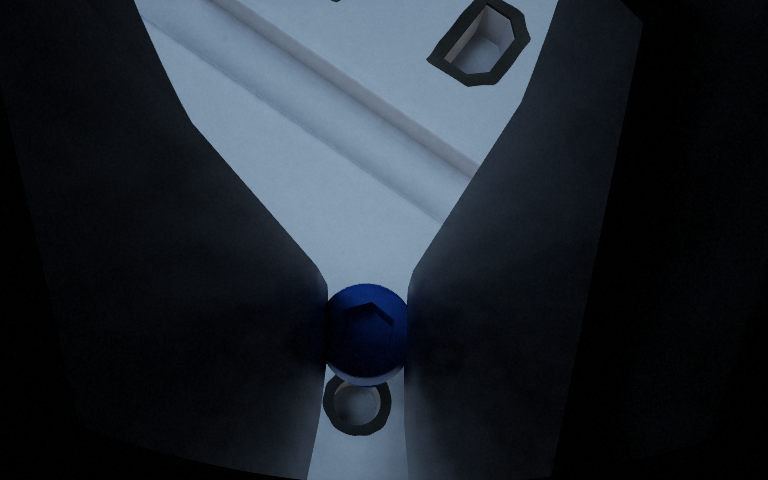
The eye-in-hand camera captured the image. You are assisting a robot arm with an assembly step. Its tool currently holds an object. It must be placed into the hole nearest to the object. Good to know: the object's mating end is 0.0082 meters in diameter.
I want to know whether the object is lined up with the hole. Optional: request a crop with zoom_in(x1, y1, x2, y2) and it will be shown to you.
zoom_in(320, 320, 470, 470)
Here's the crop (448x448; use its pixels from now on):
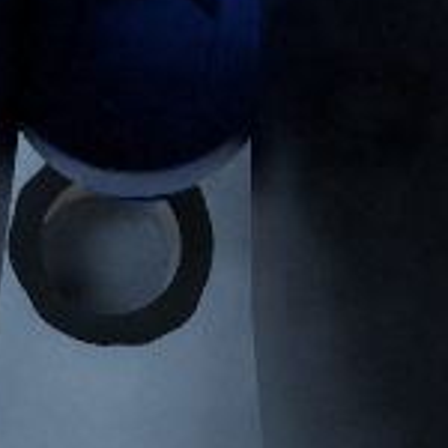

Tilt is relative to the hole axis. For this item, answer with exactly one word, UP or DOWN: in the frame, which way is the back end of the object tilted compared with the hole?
DOWN

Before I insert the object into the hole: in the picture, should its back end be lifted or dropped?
Lifted

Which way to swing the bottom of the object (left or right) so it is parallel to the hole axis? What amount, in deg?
Left, 6 deg

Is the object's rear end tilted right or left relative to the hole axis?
Left

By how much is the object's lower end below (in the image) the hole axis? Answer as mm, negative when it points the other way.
-3.7

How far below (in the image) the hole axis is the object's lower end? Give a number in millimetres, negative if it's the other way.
-3.7
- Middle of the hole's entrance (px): (111, 241)
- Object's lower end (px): (142, 128)
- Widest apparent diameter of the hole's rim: 144 px
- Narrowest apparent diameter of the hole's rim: 141 px
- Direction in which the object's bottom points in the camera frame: [-0.01, 0.30, 0.95]
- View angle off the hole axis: 9 deg
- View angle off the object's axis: 9 deg

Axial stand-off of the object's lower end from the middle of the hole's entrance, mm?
Hard to tell when looking along the axis: about 4 to 21 mm. A look from the side would help.
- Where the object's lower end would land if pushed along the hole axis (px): (113, 182)
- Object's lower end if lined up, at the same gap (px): (140, 194)
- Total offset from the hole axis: 3.7 mm
